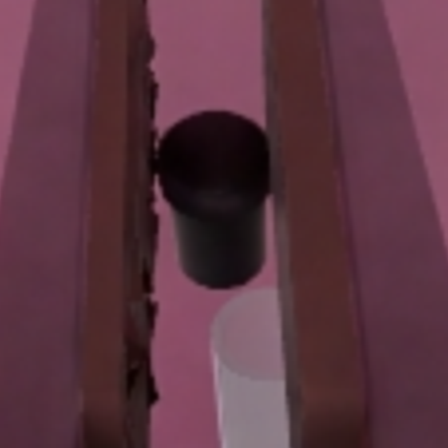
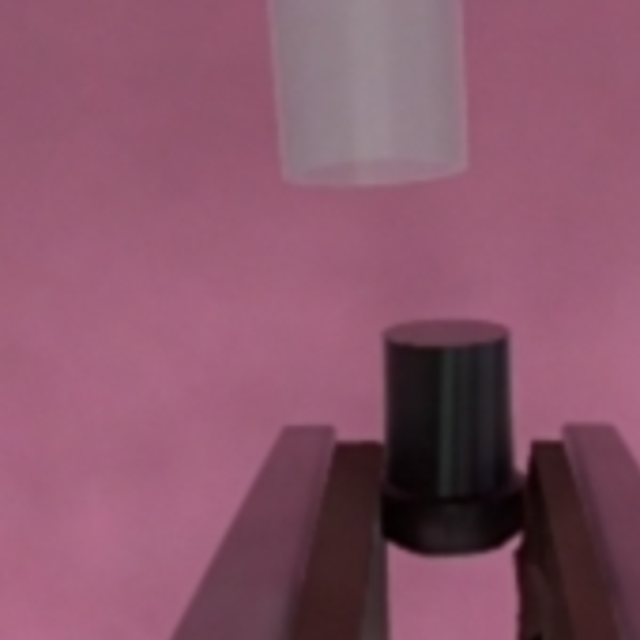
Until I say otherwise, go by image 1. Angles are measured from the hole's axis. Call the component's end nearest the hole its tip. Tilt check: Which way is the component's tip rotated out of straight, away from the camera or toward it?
The tip is rotated 4.2° away from the camera.
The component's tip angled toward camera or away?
away
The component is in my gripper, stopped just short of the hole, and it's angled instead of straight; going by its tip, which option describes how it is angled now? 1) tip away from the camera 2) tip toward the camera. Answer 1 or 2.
1
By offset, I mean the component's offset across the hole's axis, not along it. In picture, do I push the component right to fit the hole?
Yes
